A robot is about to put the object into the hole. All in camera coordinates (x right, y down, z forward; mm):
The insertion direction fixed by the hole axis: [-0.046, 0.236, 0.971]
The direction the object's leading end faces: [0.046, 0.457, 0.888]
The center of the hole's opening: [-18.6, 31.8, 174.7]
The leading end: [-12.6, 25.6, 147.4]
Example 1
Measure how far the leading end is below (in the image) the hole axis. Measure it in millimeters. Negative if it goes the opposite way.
0

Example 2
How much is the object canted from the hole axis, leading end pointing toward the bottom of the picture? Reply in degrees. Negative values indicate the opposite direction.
+14

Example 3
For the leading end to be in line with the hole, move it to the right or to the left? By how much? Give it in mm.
left, 5 mm

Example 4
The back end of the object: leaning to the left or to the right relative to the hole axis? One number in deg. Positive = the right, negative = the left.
-5
